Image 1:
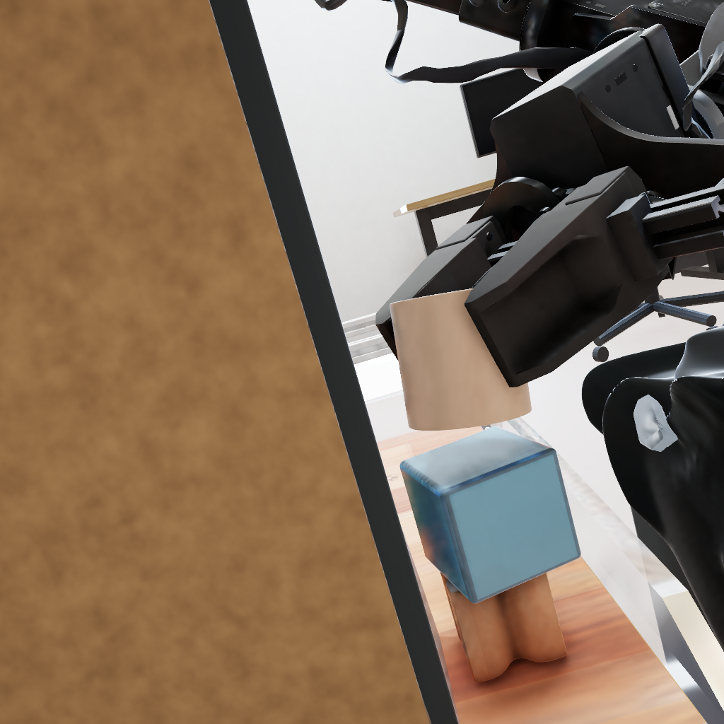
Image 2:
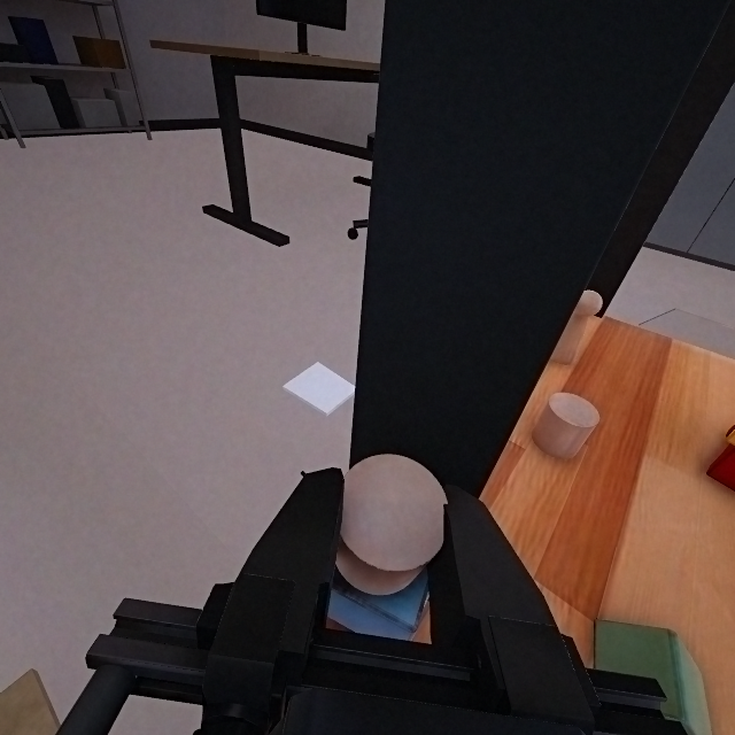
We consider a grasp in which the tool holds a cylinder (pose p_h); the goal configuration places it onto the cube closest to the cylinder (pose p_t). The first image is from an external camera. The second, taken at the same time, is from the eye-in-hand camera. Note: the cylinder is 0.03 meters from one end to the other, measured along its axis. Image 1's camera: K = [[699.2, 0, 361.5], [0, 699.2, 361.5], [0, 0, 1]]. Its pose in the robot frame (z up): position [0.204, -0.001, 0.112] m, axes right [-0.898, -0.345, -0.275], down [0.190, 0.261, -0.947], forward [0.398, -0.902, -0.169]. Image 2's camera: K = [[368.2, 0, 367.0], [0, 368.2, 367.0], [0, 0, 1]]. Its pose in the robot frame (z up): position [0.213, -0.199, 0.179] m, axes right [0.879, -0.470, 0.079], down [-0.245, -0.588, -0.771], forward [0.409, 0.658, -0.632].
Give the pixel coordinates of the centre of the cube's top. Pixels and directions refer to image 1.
(472, 454)
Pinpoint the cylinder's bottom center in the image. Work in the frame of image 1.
(469, 418)
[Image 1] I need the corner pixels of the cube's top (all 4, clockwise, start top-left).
(396, 461), (497, 423), (557, 446), (441, 493)
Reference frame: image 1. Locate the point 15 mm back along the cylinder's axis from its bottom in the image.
(459, 355)
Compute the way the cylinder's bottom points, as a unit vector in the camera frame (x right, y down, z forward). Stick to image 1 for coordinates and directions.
[0.16, 0.99, 0.05]
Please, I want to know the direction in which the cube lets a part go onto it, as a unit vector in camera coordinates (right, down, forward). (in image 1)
[0.27, 0.95, 0.17]
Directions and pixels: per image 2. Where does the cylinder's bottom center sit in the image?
(378, 541)
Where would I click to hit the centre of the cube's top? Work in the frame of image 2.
(387, 561)
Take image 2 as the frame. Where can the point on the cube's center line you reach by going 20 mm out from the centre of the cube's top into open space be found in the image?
(394, 531)
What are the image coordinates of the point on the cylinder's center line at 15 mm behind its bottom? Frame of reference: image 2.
(384, 525)
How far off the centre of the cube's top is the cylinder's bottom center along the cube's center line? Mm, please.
10.3 mm
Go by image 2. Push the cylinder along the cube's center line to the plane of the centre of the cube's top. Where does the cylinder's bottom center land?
(375, 555)
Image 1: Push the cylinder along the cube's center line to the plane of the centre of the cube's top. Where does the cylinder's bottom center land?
(480, 458)
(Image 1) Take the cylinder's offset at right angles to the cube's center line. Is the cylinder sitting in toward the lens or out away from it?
in
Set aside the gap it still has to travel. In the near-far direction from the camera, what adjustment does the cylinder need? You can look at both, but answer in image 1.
Move it farther from the camera.
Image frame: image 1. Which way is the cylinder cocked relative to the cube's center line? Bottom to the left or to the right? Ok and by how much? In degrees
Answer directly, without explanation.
6° left
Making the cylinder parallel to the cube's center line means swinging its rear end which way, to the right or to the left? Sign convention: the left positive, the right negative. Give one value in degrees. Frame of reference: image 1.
6
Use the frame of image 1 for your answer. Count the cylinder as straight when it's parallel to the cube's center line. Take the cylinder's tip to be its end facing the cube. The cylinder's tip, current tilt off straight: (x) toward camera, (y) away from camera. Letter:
x
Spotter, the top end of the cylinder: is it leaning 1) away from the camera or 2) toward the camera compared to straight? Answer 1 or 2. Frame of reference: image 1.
1
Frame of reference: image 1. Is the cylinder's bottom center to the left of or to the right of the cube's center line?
Right
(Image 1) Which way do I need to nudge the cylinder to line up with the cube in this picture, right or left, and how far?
Left, 1.7 mm
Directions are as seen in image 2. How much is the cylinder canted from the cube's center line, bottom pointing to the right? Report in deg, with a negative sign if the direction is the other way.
-4
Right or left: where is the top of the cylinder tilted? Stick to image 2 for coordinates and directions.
right
